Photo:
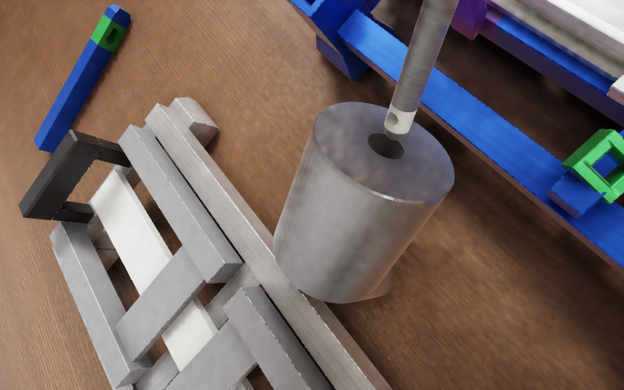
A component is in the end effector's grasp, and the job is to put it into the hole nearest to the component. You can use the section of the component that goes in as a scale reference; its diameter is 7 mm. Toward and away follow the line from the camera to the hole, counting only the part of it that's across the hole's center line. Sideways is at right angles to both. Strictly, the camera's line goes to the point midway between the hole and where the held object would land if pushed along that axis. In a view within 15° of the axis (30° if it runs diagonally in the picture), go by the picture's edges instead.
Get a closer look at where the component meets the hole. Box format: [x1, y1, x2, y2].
[340, 30, 490, 180]
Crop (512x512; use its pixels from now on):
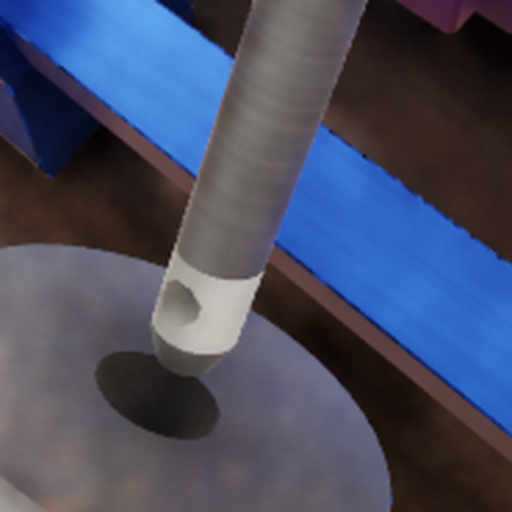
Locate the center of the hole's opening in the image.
(158, 394)
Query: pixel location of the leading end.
(183, 360)
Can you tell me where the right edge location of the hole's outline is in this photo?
(218, 425)
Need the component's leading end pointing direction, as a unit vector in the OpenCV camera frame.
[-0.12, 0.67, 0.73]
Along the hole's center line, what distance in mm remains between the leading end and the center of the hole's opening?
4 mm
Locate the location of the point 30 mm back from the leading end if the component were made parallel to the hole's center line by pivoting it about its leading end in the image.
(372, 11)
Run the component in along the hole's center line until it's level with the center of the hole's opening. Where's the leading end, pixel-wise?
(162, 399)
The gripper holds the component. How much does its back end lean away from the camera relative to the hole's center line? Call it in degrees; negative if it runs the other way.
-6
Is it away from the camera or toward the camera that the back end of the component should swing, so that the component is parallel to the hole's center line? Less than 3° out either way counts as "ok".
away
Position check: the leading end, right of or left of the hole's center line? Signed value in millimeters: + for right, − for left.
+1
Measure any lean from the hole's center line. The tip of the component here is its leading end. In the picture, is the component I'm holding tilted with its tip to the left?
No
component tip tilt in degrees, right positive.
8
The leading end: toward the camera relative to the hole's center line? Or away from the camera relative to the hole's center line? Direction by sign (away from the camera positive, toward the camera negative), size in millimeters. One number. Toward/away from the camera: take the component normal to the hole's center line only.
0
